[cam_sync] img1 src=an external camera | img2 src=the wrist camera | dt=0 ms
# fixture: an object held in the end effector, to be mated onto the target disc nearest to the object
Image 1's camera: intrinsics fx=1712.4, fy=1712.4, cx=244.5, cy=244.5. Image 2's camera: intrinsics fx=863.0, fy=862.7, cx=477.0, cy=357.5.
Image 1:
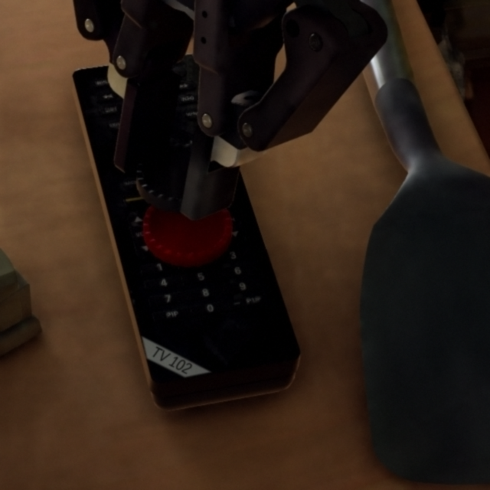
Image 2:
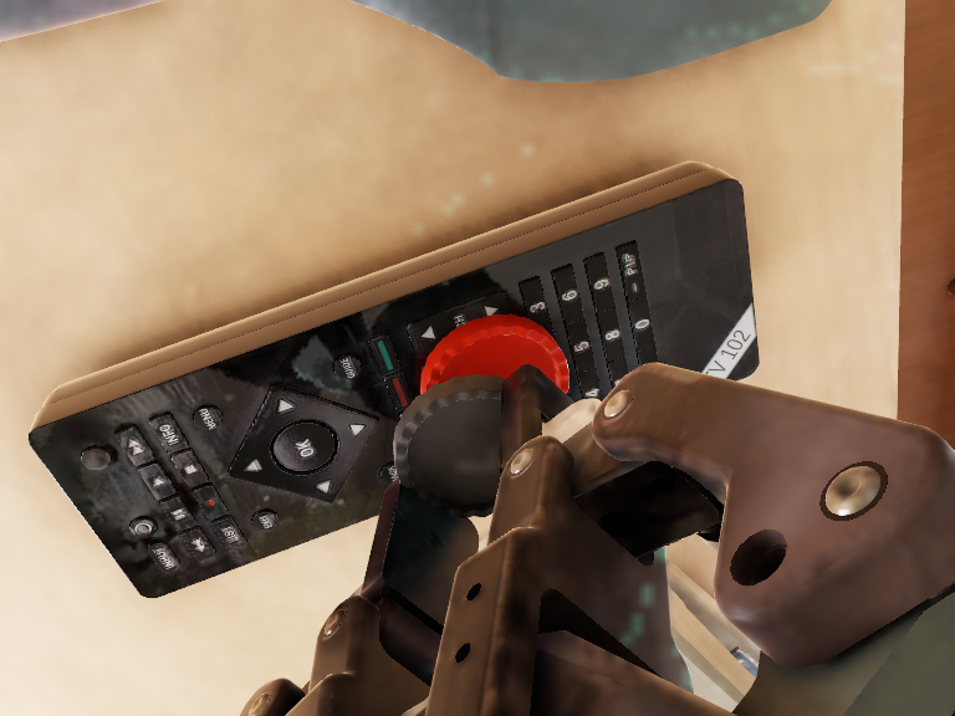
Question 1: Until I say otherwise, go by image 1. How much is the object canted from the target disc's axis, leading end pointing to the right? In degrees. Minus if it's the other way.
1
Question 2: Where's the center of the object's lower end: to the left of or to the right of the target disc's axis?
left
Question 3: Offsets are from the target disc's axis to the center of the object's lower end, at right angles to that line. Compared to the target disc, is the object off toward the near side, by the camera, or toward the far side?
Toward the far side, 8.7 mm.
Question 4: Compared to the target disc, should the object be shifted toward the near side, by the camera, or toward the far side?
Toward the near side, 8.7 mm.
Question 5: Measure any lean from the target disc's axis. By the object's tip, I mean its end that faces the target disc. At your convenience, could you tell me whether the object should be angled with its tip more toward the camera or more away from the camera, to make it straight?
Away
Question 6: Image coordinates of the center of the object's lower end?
[181, 184]
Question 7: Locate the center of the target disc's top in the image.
[187, 222]
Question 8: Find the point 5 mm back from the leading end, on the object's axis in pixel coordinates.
[181, 174]
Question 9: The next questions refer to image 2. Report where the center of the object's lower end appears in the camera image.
[472, 439]
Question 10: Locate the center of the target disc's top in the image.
[498, 392]
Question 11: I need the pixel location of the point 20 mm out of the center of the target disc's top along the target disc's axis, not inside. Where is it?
[524, 446]
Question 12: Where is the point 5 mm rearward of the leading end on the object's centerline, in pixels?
[475, 454]
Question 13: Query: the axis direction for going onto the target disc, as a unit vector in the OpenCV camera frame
[-0.23, -0.50, 0.83]
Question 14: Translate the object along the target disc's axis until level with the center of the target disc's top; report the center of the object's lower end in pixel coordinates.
[460, 409]
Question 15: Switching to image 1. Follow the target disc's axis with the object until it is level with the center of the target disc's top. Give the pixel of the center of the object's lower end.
[180, 205]
